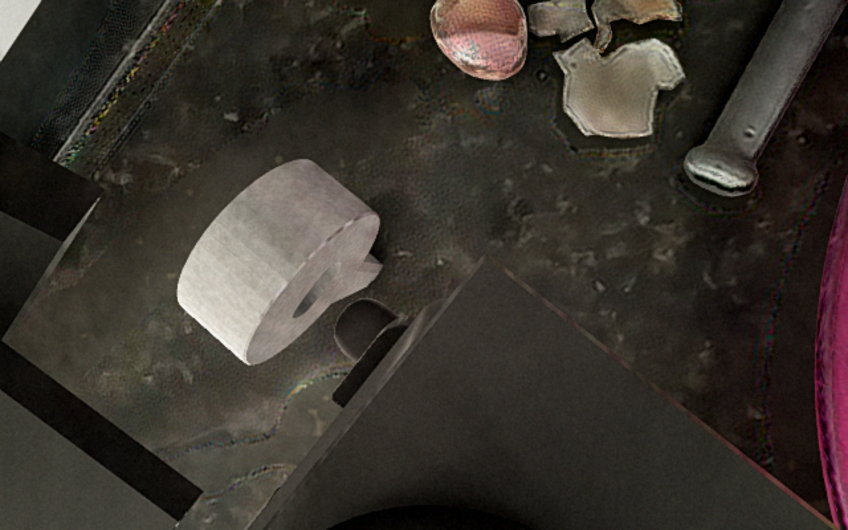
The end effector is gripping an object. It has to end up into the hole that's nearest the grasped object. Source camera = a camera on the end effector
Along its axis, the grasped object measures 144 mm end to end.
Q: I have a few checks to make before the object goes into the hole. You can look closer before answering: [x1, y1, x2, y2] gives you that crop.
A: [240, 220, 380, 360]
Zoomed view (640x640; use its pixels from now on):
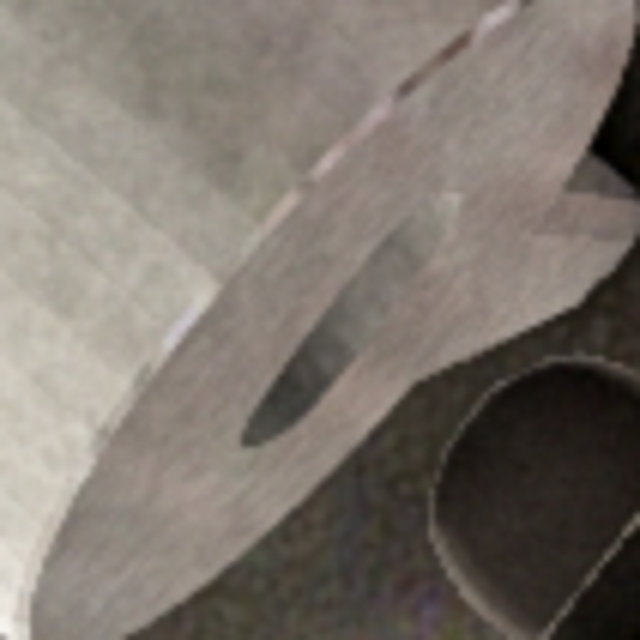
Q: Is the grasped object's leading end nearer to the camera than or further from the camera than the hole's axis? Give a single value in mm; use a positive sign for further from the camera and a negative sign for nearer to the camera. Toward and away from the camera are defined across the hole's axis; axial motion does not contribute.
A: +5
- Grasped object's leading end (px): (475, 417)
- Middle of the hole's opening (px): (352, 320)
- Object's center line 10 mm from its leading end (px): (587, 514)
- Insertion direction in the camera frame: [-0.77, -0.63, 0.12]
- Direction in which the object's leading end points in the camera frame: [-0.76, -0.63, 0.14]
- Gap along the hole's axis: 10 mm
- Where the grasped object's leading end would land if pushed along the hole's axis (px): (368, 326)
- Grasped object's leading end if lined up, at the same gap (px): (462, 414)
